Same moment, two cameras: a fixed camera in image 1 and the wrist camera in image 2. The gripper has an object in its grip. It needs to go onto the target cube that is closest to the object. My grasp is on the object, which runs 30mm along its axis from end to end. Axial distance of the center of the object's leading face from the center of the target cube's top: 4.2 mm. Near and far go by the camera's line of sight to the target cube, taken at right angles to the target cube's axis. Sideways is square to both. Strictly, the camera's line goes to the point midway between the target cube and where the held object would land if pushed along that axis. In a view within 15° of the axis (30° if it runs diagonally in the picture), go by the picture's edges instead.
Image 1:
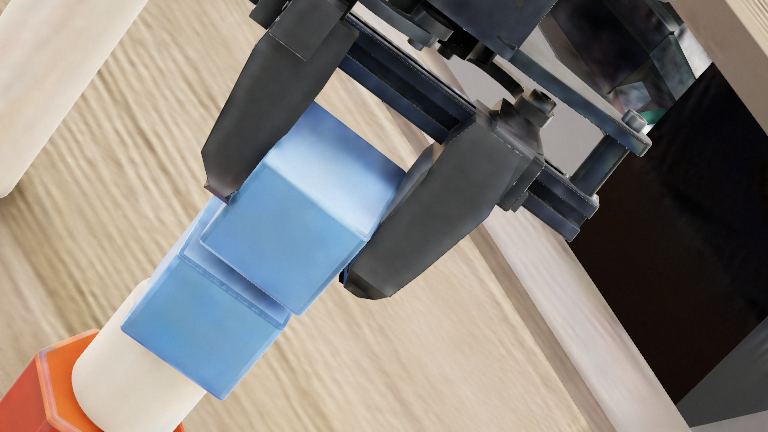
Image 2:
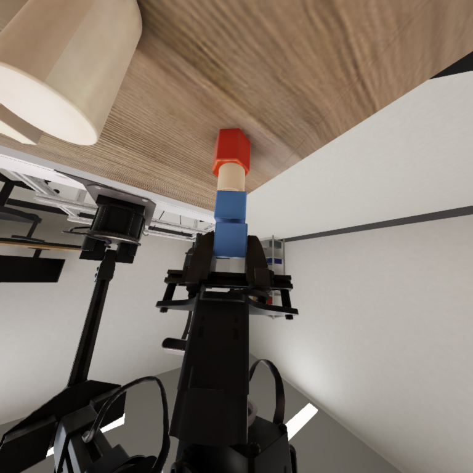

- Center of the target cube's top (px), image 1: (250, 258)
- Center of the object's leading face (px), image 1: (269, 246)
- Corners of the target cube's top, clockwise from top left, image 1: (217, 188), (320, 263), (285, 330), (176, 252)
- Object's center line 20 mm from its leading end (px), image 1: (314, 193)
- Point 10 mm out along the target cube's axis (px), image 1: (272, 230)
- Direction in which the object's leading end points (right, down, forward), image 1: [-0.53, 0.60, 0.60]
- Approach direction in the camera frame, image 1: [-0.53, 0.62, 0.57]
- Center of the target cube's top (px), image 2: (230, 223)
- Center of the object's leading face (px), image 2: (232, 226)
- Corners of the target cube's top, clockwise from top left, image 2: (213, 217), (245, 219), (244, 228), (218, 226)
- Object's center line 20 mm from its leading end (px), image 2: (230, 246)
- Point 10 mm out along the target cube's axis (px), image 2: (229, 232)
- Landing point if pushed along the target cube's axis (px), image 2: (232, 222)
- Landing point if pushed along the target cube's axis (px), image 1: (260, 257)
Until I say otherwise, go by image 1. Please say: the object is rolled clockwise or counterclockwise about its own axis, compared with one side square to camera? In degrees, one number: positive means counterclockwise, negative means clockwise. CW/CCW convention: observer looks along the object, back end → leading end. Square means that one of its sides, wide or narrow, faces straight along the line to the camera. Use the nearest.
5
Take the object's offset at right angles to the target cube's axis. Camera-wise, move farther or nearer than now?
Nearer
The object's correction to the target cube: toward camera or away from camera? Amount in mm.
Toward camera, 2 mm.
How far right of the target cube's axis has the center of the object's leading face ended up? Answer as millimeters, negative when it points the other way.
2
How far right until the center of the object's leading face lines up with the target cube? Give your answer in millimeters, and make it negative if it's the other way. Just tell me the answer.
-2
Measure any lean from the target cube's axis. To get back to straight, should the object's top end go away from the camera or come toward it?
Away
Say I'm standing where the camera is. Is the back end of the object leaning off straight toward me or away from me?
Toward
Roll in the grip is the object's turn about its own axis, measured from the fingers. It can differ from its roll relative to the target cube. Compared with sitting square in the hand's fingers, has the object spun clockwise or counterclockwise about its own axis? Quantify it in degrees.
1 deg clockwise
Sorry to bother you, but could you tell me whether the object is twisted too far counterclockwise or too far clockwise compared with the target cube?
Clockwise
